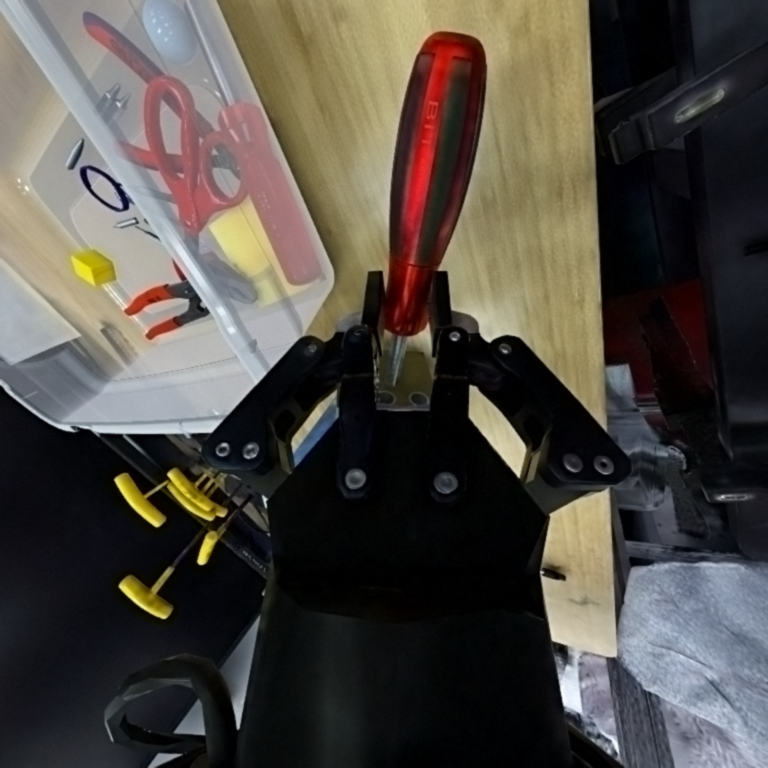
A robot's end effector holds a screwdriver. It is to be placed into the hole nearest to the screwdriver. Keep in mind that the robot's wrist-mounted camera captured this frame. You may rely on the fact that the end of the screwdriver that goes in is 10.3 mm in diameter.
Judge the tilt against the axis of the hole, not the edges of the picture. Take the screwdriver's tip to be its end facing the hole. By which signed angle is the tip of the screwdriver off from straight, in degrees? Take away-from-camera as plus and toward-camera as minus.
+4°

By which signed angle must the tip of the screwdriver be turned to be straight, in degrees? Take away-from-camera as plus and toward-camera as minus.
-4°

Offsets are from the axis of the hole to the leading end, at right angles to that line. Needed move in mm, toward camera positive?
6.5 mm

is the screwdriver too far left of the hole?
no
